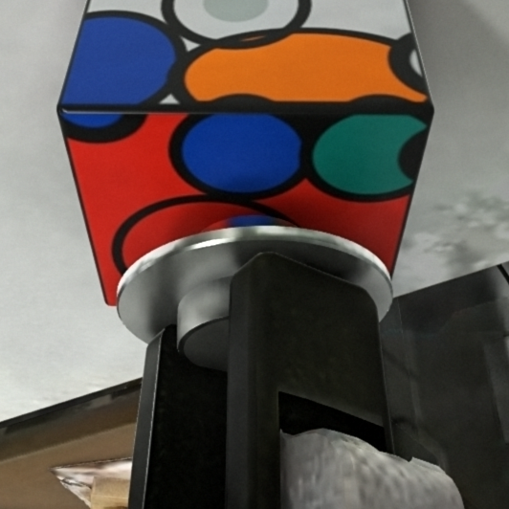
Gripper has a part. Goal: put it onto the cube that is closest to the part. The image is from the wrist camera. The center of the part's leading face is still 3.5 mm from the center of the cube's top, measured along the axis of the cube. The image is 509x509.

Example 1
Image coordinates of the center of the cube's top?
(242,226)
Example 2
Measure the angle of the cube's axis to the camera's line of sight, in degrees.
53
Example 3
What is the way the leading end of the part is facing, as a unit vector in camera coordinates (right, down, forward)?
[-0.01, -0.76, 0.65]
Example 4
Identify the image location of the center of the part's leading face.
(249,246)
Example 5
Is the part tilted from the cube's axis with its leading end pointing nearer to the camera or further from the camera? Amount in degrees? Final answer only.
5° nearer
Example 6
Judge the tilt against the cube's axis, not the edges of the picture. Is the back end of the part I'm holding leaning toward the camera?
No.
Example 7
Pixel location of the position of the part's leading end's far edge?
(248,274)
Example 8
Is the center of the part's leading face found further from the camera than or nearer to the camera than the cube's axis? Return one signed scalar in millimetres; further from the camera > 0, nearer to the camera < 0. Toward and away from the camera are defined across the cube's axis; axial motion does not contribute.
0.9
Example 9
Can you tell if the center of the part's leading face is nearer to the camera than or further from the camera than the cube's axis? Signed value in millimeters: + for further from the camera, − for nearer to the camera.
0.9
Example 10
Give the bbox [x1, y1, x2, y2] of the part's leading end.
[191, 214, 307, 274]
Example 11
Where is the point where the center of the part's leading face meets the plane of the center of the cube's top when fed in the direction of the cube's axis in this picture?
(249,229)
